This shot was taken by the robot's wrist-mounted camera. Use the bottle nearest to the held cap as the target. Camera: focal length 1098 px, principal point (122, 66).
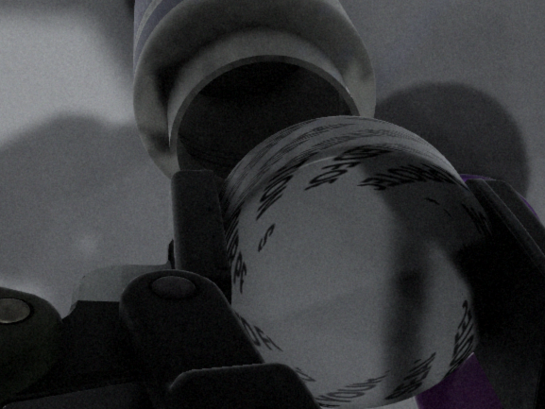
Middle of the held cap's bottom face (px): (337, 235)
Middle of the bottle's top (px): (266, 146)
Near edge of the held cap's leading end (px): (301, 118)
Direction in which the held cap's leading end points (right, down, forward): [0.02, -0.27, 0.96]
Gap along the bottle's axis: 26 mm
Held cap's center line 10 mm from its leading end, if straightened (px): (348, 269)
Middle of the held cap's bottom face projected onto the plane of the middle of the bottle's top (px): (311, 162)
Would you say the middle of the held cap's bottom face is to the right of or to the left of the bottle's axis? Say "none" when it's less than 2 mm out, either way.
Right
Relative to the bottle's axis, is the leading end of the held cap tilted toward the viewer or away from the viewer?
Away
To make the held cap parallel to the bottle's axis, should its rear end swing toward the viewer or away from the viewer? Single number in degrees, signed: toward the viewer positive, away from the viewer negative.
-4
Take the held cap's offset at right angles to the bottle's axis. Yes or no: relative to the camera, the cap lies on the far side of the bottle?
Yes
